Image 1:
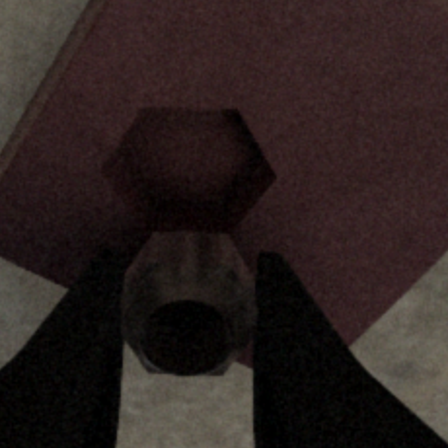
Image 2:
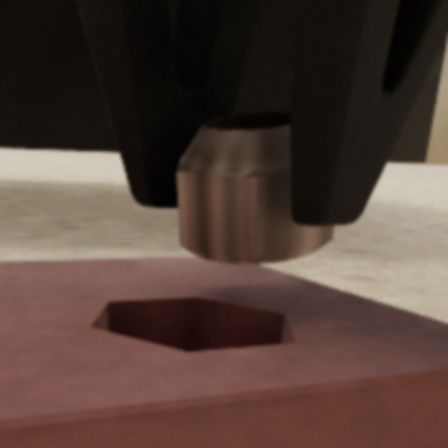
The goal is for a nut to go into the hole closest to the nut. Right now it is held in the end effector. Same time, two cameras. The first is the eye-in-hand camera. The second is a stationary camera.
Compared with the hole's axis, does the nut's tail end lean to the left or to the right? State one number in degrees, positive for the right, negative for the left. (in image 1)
-0.4
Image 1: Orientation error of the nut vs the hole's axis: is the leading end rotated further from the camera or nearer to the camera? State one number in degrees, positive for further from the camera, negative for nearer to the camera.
12.3
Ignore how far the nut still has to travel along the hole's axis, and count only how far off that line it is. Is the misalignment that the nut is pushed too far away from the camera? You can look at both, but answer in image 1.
Yes
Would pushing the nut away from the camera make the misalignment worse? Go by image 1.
Yes
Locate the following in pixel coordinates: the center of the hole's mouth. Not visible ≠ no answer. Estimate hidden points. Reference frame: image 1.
[188, 174]
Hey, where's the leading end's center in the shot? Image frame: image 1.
[188, 283]
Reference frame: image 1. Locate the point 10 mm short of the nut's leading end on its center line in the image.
[187, 318]
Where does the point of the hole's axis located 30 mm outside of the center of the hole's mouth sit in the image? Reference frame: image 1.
[187, 313]
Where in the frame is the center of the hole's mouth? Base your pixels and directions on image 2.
[193, 320]
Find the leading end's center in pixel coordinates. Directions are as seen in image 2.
[253, 240]
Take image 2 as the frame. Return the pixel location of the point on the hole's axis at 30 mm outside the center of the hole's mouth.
[212, 50]
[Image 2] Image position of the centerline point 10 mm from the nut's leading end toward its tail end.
[254, 165]
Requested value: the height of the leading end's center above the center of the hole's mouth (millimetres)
8
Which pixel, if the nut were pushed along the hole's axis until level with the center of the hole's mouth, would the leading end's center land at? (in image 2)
[247, 301]
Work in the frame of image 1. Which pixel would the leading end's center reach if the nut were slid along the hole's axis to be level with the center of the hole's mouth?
[189, 248]
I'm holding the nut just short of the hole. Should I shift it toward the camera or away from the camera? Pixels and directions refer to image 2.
I should shift it toward the camera.
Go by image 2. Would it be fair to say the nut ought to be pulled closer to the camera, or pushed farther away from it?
pulled
